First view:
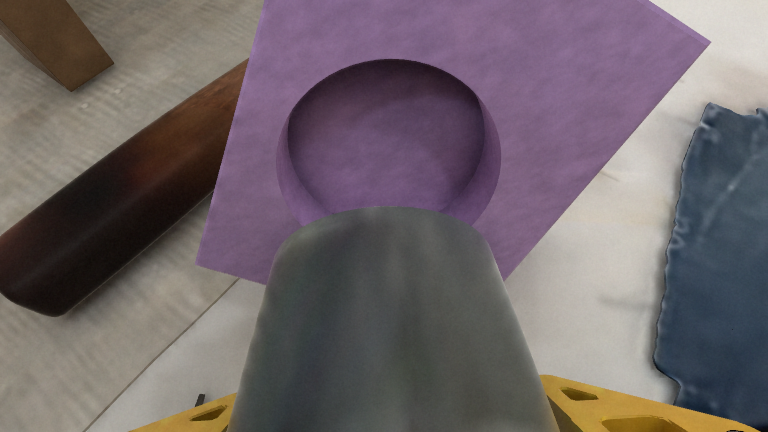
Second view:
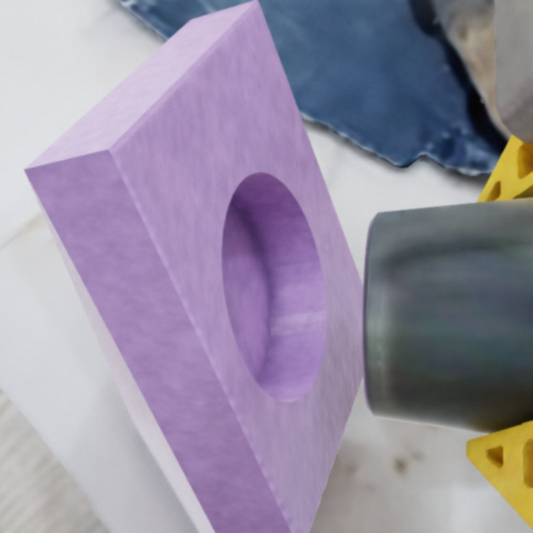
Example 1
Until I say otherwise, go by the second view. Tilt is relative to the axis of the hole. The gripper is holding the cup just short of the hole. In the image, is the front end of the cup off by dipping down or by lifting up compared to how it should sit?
up
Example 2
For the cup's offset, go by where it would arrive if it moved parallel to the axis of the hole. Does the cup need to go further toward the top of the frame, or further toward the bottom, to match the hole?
Further toward the top
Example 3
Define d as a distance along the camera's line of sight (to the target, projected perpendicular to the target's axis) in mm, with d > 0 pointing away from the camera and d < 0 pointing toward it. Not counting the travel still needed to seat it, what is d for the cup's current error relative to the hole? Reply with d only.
11.4
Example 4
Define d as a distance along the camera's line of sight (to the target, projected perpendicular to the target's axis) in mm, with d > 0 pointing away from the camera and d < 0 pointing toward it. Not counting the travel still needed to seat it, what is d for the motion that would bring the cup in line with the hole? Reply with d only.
-11.4
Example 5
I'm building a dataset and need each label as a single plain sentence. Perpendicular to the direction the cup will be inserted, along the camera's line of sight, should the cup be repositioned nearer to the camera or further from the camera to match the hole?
It should be repositioned nearer to the camera.
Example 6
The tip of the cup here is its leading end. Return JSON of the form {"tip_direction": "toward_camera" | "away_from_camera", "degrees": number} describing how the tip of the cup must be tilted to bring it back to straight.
{"tip_direction": "away_from_camera", "degrees": 15}
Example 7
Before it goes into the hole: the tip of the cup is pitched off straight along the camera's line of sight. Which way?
Toward the lens
